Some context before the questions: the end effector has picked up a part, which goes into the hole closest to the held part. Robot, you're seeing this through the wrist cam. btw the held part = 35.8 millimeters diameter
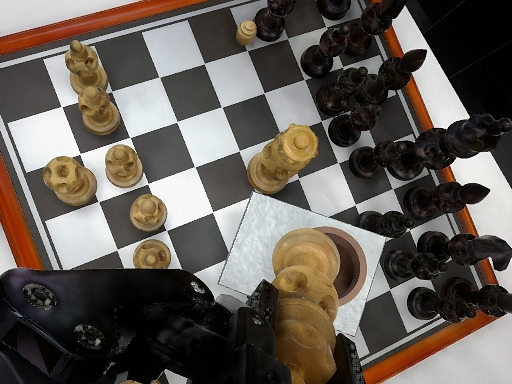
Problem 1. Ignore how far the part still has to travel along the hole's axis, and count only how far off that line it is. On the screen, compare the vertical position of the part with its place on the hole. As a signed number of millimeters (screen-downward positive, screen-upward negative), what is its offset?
-2 mm

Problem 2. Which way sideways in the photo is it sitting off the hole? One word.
left

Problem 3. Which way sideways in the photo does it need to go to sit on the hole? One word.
right

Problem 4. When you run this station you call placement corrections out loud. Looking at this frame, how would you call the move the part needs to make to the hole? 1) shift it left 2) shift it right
2

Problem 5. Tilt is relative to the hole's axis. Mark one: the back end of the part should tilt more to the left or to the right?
right

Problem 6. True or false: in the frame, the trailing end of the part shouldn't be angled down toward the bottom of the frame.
True

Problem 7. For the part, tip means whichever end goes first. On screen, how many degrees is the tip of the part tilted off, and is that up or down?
25°, up
